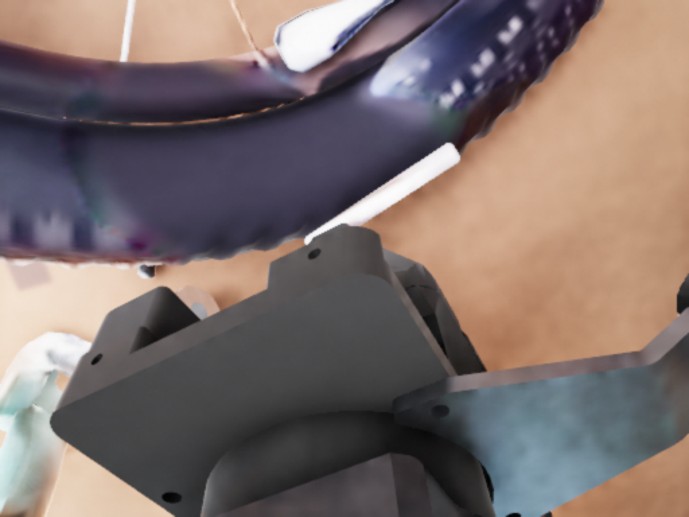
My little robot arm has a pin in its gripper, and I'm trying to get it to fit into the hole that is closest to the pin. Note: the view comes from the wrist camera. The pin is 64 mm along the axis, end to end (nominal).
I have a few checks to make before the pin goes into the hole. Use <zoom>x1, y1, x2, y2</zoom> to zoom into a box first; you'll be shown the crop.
<zoom>130, 100, 440, 410</zoom>
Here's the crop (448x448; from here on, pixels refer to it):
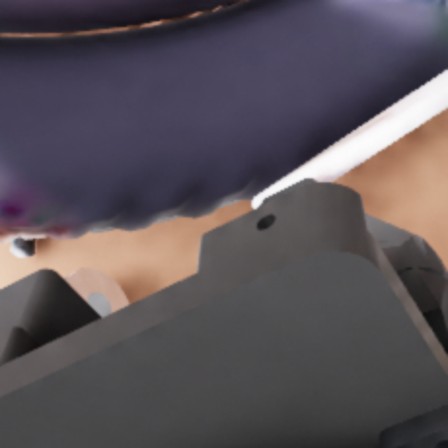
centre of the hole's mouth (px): [99, 306]
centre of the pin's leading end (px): [259, 211]
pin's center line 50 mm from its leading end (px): [420, 106]
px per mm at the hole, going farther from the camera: 2.3
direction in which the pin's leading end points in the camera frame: [-0.79, 0.49, 0.38]
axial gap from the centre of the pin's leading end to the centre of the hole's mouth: 66 mm
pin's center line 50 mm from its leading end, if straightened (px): [421, 114]
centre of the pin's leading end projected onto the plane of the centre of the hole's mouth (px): [93, 309]
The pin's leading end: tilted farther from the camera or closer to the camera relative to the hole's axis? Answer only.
closer
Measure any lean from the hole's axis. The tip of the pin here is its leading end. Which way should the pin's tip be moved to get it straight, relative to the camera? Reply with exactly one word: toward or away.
away
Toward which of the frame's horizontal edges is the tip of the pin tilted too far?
Toward the bottom edge
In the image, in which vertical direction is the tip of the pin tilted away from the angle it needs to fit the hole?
Down
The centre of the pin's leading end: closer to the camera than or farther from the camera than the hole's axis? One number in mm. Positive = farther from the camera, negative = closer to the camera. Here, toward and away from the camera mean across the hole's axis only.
-3
